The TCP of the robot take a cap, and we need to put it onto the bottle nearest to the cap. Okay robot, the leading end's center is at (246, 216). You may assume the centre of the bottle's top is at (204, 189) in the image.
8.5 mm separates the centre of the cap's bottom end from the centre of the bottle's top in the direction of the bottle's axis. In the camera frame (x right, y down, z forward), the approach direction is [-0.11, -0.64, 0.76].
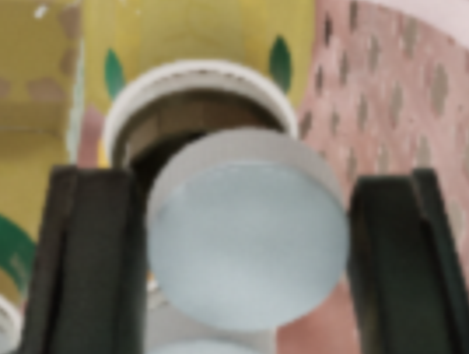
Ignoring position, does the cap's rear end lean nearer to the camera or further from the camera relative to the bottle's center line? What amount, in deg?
nearer, 13°

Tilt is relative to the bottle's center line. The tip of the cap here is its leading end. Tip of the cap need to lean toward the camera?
Yes

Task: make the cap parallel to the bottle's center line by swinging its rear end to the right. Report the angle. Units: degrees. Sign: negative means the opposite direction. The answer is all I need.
0

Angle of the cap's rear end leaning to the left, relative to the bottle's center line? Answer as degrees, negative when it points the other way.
0
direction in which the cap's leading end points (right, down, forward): [-0.10, -0.45, 0.89]
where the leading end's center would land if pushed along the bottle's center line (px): (244, 187)
